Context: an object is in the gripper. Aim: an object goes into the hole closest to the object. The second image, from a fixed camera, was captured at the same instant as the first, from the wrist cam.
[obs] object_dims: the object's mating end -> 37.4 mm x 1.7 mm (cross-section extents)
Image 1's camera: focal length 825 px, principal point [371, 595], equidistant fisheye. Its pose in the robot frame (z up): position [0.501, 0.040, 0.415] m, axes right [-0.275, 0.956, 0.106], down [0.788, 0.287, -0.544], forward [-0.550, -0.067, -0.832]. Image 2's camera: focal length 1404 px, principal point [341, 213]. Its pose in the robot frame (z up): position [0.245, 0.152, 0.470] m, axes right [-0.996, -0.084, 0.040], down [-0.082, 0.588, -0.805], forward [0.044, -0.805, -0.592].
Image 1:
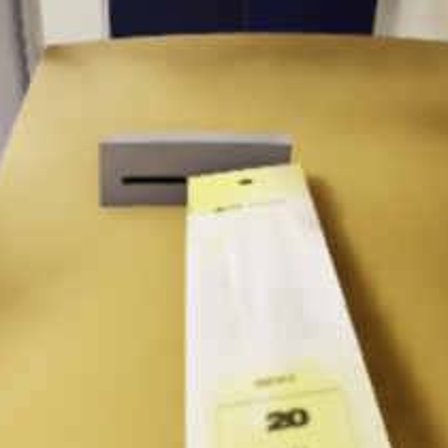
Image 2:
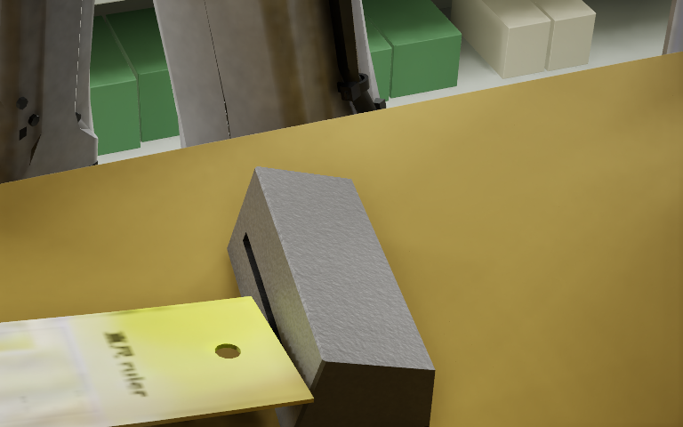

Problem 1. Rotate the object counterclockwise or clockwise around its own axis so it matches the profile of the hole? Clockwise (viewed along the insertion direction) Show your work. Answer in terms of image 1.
Across its leading end, its midline runs from [188, 179] to [300, 164]
Matched to the hole, that would run from [187, 172] to [300, 172]
So it's rolled about 9° counterclockwise
=> Clockwise
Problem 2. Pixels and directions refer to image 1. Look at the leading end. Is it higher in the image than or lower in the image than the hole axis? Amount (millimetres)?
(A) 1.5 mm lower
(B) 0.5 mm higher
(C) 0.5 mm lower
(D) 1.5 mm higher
D
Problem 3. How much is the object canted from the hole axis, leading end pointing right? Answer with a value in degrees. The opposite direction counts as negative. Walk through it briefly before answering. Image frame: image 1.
Leading end at [244, 171]
50 mm back along its center line: [252, 228]
If it were straight, that would be at [234, 205]
The difference has a component of 16.3 px right
At about 3.59 px/mm, that's 16.3 / 3.59 = 4.5 mm
Its rear end leans asin(4.5 / 50) = 5° that way, so its leading end points left
=> -5
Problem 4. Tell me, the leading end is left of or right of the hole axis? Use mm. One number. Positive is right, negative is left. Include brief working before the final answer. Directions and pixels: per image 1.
Leading end at [244, 171], hole at [177, 180]
Gap along the axis ≈ 2.0 mm
Pushed straight in, it lands at [244, 170]
Its miss has a component of 67.2 px right
Scale that way ≈ 2.97 px/mm
Offset = 67.2 / 2.97 = 22.6 mm
=> +22.6
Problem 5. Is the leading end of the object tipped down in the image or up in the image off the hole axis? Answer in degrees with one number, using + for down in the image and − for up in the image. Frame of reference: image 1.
-8
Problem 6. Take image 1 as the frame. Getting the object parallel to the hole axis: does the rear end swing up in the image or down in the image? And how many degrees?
8 degrees up
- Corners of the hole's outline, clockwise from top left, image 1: [121, 176], [234, 176], [234, 184], [121, 184]
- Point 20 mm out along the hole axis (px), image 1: [169, 192]
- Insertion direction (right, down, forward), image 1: [-0.09, -0.65, 0.75]
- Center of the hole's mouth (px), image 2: [261, 290]
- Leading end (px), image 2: [280, 346]
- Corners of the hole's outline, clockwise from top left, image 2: [246, 231], [283, 345], [279, 355], [242, 240]
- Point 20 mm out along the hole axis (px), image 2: [171, 281]
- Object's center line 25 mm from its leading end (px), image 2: [159, 358]
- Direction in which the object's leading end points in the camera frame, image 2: [0.92, -0.06, 0.39]
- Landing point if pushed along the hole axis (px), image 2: [290, 347]
